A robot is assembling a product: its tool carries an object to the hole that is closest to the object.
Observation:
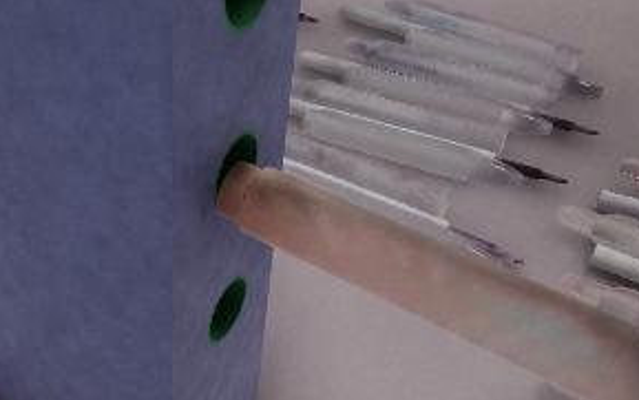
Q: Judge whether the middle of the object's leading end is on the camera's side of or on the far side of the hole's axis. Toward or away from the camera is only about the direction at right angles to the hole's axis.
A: camera's side
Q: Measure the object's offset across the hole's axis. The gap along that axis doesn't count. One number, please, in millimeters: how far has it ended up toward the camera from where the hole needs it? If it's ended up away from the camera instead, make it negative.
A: +2 mm
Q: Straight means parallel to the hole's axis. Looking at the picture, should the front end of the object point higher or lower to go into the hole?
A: lower
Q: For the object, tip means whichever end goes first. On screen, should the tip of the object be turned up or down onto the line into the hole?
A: down
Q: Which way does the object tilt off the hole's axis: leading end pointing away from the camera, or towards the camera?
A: towards
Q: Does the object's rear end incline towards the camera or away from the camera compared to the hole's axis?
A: away
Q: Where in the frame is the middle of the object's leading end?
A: (231,187)
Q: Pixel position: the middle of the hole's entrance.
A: (237,171)
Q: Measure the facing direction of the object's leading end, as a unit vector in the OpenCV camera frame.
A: [-0.81, -0.38, 0.44]
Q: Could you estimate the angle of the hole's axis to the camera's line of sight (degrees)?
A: 66.2°
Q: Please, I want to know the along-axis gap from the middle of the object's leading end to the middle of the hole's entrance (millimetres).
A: 1 mm
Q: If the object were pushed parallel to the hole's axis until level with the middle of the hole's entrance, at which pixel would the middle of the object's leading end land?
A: (225,185)
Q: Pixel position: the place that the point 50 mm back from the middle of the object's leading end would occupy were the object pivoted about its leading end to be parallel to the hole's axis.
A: (583,326)
